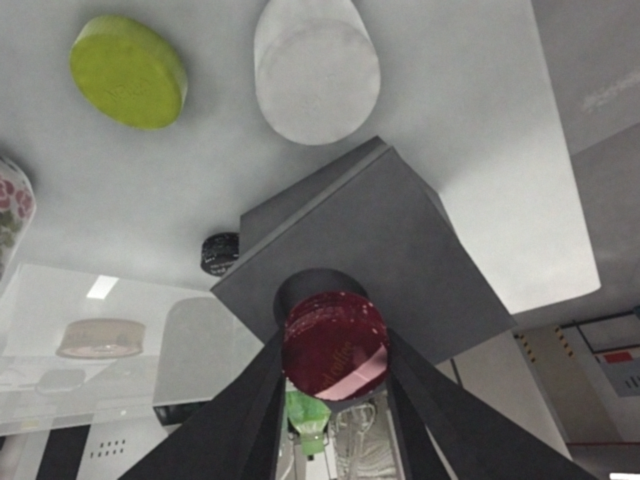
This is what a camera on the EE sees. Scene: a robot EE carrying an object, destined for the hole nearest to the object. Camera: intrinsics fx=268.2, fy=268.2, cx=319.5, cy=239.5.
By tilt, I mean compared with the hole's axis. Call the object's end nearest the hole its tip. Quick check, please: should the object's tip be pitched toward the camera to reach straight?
No
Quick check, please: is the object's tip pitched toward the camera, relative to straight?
Yes
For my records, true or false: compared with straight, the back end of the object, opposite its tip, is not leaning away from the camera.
False
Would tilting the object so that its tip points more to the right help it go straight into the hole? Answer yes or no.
yes
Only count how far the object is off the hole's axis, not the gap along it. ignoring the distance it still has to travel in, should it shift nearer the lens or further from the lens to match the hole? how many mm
further from the lens, 1.1 mm
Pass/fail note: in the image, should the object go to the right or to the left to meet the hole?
To the left
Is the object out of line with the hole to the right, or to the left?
right
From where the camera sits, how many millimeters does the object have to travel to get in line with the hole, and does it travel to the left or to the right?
5.9 mm, to the left
